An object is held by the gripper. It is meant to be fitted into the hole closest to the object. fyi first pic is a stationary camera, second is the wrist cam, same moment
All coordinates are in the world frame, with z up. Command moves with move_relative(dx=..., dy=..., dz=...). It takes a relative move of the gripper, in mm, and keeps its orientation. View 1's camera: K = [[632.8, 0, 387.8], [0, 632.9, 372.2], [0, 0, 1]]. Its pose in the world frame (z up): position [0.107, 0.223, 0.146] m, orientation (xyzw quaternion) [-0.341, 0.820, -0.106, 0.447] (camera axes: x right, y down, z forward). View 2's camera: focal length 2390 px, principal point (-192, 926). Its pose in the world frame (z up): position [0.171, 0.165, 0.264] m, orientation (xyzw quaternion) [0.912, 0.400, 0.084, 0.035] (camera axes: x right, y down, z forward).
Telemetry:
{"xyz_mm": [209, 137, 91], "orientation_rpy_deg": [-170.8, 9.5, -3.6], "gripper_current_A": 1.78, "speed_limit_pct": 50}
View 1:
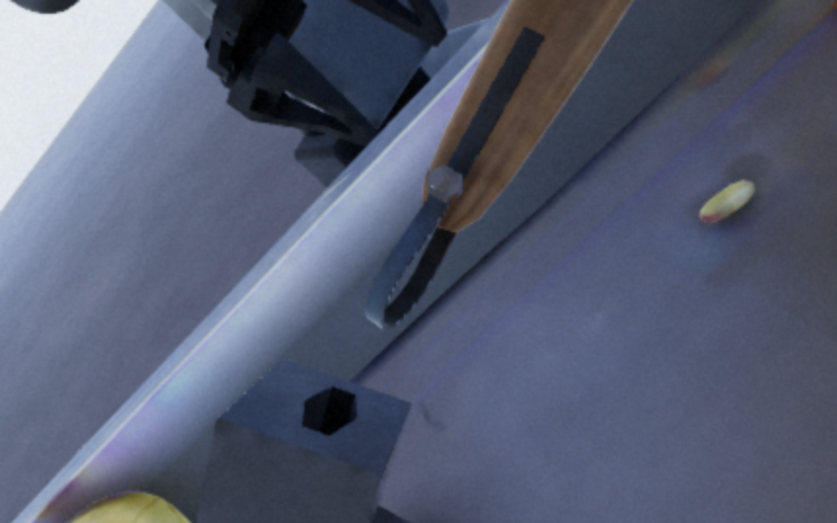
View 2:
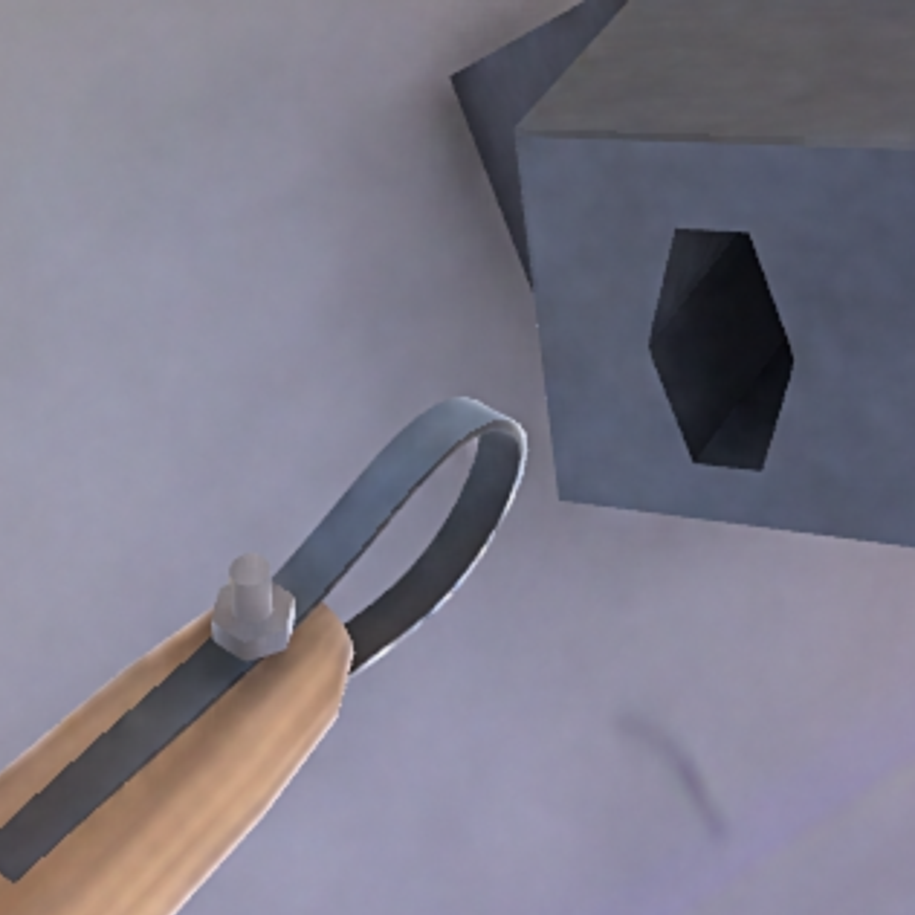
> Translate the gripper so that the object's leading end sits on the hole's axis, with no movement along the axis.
move_relative(dx=10, dy=0, dz=1)
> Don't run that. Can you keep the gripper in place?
move_relative(dx=0, dy=0, dz=0)
